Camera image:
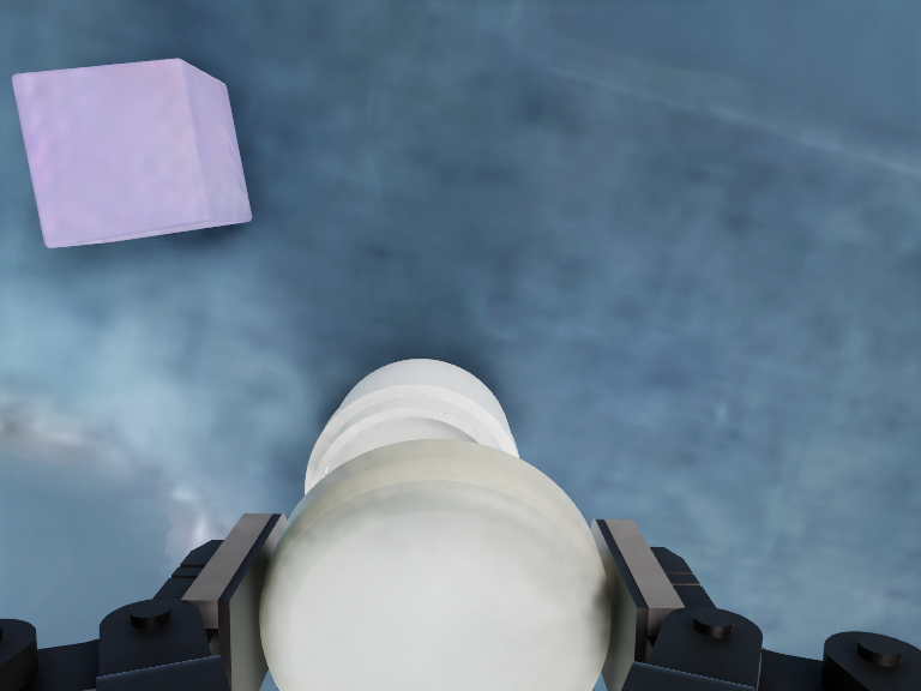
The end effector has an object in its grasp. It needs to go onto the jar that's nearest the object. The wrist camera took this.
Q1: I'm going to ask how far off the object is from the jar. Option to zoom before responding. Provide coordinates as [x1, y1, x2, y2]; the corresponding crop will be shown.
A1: [120, 171, 640, 691]
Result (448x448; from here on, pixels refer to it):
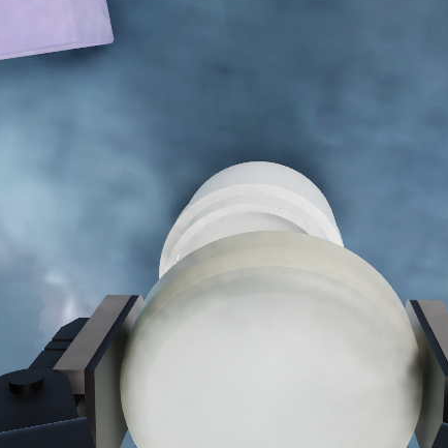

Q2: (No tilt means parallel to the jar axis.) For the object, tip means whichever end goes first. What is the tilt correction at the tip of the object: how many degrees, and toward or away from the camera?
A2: 7° away from the camera

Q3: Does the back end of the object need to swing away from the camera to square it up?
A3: No

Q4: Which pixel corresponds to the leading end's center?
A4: [272, 361]

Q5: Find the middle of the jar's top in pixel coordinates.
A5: [251, 291]

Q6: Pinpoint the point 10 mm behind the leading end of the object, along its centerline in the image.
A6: [271, 392]

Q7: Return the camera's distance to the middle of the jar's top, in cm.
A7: 18.3 cm

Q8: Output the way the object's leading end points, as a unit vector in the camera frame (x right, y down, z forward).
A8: [0.00, -0.28, 0.96]

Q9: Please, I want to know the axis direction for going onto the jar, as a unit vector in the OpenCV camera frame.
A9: [-0.01, -0.16, 0.99]

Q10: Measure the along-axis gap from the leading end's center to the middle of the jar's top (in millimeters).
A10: 38 mm

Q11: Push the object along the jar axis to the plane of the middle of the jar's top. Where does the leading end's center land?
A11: [276, 291]
